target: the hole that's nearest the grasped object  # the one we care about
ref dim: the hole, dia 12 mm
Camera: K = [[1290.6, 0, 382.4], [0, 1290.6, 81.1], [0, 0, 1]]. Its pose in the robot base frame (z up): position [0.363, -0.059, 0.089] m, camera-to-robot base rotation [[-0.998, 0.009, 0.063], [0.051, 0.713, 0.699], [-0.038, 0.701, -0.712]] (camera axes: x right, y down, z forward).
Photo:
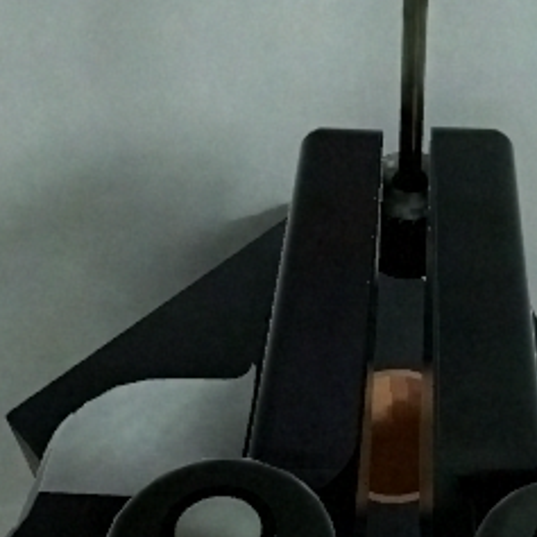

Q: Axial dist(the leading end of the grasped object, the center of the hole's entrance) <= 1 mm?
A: no
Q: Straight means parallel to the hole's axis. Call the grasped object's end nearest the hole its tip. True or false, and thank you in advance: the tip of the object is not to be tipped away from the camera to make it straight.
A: False
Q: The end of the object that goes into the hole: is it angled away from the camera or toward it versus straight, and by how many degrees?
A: Toward the camera, 2°
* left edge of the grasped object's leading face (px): (361, 247)
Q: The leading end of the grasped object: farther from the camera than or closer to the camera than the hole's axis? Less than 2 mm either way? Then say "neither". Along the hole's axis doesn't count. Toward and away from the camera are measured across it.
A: farther
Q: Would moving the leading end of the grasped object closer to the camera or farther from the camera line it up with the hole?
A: closer
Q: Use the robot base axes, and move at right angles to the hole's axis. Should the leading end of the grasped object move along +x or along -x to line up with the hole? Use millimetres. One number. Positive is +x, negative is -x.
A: 2
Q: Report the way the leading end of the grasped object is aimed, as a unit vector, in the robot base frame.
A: [0.06, 1.00, 0.03]
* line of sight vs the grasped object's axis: 40 degrees
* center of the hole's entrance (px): (394, 433)
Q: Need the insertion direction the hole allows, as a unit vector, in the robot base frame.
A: [0.00, 1.00, 0.00]
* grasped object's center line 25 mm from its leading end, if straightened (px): (394, 28)
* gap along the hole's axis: 17 mm
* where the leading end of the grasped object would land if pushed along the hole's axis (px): (414, 356)
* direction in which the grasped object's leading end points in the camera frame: [-0.01, 0.73, 0.68]
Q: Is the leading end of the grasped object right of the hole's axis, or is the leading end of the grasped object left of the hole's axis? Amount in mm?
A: right, 2 mm
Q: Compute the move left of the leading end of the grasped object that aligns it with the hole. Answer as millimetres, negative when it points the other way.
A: 2
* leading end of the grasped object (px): (407, 246)
